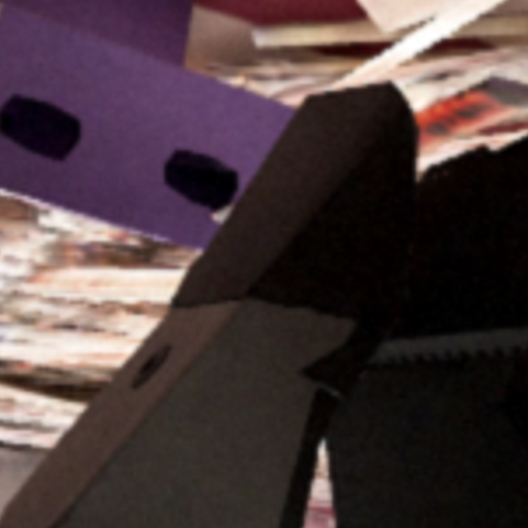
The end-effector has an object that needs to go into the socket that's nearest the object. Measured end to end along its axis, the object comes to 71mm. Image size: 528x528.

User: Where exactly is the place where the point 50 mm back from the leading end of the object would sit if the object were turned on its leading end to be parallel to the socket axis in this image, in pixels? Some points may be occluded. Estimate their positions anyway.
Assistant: (441, 267)

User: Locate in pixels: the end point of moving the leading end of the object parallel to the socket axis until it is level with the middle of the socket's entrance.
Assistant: (231, 222)

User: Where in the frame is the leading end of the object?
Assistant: (233, 222)

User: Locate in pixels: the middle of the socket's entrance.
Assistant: (201, 179)

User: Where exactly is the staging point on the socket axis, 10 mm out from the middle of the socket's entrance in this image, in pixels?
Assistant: (232, 183)

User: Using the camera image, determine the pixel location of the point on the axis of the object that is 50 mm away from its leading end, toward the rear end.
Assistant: (407, 139)

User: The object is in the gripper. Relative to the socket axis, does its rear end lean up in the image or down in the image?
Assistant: Up

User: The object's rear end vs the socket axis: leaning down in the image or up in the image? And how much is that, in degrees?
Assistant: Up, 13°

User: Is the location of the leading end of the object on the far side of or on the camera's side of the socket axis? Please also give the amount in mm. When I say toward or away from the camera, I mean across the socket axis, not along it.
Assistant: Far side, 5.7 mm

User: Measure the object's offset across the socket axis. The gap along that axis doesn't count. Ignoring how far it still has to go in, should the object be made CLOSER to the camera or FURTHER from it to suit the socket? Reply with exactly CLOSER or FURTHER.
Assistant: CLOSER

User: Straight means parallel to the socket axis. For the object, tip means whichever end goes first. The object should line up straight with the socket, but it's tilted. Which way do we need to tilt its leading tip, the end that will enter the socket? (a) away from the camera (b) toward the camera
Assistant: b

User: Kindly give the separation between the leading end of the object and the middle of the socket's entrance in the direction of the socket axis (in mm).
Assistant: 0.8 mm
